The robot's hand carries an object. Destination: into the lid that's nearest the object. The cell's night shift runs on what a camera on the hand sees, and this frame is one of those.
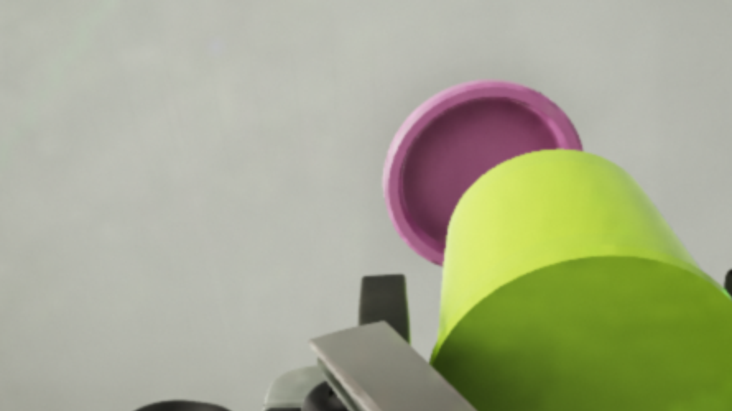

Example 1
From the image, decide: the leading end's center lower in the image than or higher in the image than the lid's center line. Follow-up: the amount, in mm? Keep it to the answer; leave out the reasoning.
Higher, 7 mm
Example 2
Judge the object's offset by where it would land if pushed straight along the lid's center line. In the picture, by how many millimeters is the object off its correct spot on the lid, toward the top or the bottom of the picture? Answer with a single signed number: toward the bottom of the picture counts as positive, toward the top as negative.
-7 mm
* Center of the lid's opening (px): [485, 179]
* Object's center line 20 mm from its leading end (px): [570, 292]
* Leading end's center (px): [549, 235]
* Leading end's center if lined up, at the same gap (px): [556, 270]
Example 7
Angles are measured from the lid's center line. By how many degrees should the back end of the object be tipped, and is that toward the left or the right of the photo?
4°, toward the right.
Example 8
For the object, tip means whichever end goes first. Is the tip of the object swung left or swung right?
It's swung right.
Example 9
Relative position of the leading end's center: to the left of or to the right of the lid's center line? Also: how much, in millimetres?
Left, 1 mm
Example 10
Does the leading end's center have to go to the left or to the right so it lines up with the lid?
Right
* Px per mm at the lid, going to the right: 4.0
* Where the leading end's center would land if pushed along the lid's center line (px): [480, 152]
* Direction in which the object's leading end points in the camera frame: [-0.06, -0.40, 0.91]
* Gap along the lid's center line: 66 mm
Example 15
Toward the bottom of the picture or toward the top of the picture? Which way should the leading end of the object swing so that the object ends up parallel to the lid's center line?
Down
